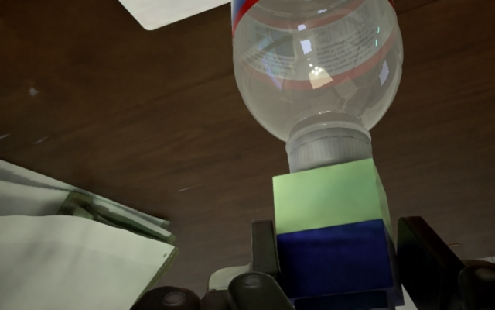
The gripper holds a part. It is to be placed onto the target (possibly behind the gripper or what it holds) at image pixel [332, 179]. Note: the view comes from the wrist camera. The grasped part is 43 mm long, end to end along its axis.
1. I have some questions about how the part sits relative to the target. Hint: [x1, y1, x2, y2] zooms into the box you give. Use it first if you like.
[220, 80, 450, 310]
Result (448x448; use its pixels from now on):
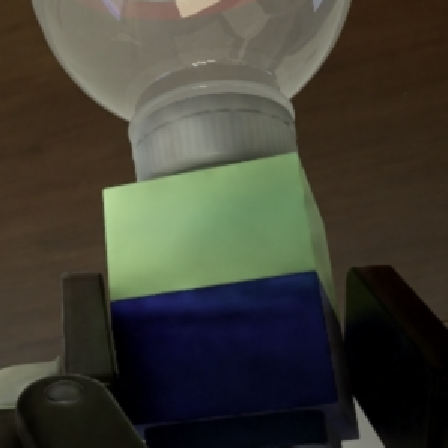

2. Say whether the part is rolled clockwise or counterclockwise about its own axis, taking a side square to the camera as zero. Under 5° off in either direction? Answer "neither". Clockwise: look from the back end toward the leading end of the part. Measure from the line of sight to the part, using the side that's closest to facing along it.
Counterclockwise

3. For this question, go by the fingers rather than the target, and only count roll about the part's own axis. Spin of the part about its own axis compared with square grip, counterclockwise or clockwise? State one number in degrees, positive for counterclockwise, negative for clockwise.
21

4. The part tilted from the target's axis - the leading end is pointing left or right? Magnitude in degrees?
Right, 1°

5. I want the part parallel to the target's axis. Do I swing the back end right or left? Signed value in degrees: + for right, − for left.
1

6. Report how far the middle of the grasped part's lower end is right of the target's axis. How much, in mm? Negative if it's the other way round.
-1

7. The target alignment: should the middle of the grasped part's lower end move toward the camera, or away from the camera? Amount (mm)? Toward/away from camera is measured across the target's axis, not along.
Toward, 2 mm

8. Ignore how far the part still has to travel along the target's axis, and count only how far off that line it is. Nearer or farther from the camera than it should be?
farther
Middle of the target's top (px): (220, 193)
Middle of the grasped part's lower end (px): (218, 205)
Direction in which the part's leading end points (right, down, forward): [-0.04, -0.89, 0.45]
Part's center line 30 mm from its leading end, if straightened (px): (241, 378)
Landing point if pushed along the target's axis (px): (217, 199)
